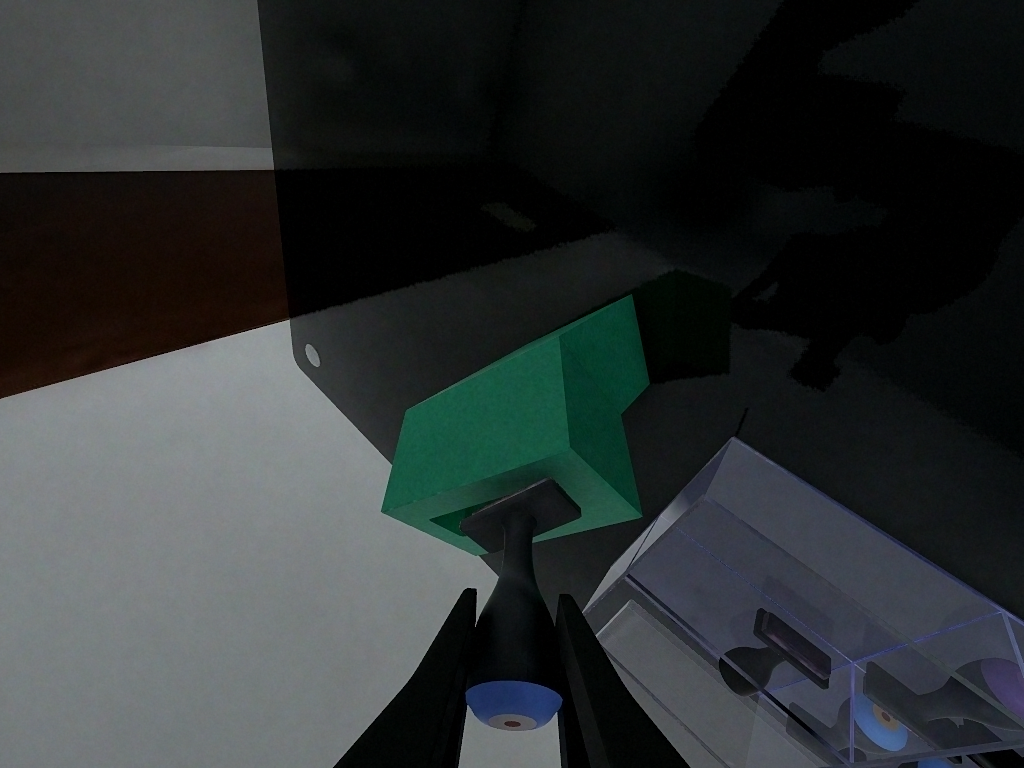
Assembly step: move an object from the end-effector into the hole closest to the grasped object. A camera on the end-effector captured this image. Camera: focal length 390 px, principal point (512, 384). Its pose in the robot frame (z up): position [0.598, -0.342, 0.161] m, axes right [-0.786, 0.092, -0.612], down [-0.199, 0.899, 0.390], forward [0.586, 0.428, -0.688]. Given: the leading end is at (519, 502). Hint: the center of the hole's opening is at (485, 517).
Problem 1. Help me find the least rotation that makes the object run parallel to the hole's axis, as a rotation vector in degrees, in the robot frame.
[-12, 0, -8]
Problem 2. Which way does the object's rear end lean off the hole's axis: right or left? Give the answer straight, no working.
left
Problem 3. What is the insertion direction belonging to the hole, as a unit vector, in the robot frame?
[0.53, -0.38, -0.76]
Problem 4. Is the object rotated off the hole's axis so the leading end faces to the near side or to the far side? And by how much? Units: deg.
14° to the far side
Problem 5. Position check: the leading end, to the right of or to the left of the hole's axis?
right
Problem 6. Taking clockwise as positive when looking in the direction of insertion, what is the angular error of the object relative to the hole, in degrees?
-3°
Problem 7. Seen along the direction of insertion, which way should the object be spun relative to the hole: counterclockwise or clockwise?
It should be spun clockwise.
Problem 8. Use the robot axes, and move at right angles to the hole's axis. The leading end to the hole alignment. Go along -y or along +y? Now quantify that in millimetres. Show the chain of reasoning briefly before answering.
Move right ≈ -12.9 mm, along [-0.78, 0.13, -0.61]
Move to the far side ≈ 27.0 mm, along [0.33, 0.92, -0.23]
y: -12.9 × 0.13 + 27.0 × 0.92 = 23.2 mm
=> 23.2 mm +y
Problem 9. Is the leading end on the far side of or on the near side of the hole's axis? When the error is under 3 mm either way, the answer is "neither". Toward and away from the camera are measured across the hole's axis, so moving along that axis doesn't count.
near side
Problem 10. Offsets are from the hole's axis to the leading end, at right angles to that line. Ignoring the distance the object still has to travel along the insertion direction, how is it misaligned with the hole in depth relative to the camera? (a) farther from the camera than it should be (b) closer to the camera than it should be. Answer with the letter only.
b
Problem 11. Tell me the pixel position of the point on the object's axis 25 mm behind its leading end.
(517, 570)
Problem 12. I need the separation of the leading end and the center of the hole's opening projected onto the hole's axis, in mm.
5.6
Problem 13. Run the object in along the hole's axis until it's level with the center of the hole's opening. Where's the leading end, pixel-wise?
(519, 487)
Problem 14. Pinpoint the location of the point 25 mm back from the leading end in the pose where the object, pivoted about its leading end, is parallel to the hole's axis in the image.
(519, 579)
